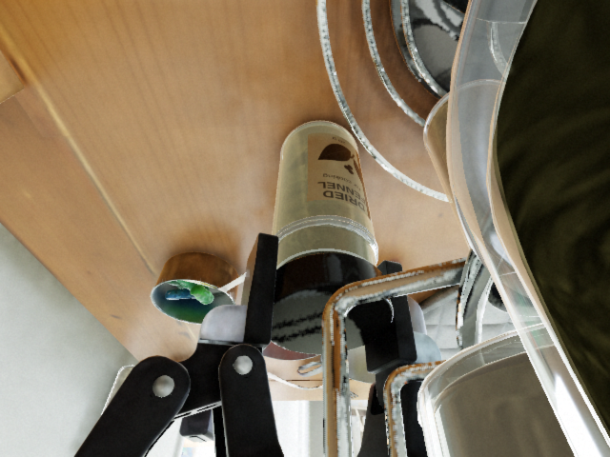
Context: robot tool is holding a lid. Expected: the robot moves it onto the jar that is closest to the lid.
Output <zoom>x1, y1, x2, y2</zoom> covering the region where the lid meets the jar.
<zoom>230, 190, 410, 370</zoom>
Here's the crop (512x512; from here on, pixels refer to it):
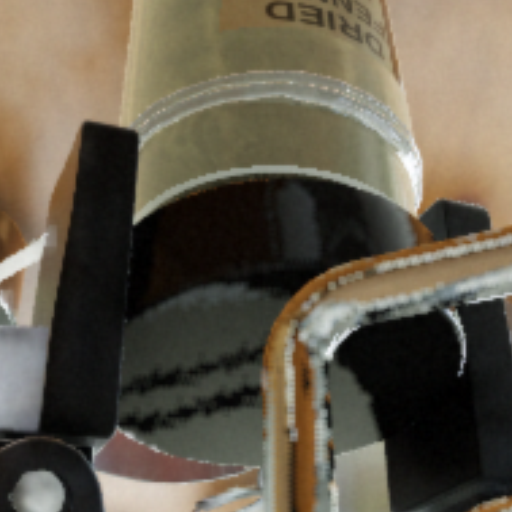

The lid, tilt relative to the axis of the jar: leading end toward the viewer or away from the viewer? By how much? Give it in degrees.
Away, 1°
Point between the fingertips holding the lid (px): [267, 188]
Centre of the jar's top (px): [268, 267]
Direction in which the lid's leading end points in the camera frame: [-0.05, -0.69, 0.73]
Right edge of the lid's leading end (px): [442, 281]
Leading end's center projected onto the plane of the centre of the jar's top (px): [266, 268]
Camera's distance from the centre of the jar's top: 12.4 cm
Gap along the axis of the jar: 0.4 cm
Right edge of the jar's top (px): [424, 262]
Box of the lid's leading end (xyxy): [91, 176, 443, 386]
